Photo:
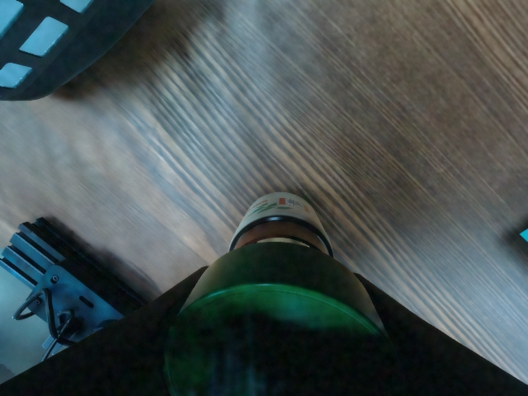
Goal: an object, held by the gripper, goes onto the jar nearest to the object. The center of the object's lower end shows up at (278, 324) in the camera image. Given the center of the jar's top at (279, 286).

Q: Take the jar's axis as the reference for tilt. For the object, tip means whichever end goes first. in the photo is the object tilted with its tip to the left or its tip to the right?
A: right
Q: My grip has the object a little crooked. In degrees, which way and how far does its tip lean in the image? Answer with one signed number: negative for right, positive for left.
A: -2°
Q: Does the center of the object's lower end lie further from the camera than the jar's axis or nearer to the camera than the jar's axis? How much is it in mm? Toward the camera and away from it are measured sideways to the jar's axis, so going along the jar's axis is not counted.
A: nearer, 7.4 mm
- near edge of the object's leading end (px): (280, 241)
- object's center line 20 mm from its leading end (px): (275, 385)
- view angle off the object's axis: 47°
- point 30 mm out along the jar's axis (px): (277, 339)
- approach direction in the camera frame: [0.09, -0.25, 0.96]
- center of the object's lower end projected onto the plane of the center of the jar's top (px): (279, 274)
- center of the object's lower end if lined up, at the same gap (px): (277, 340)
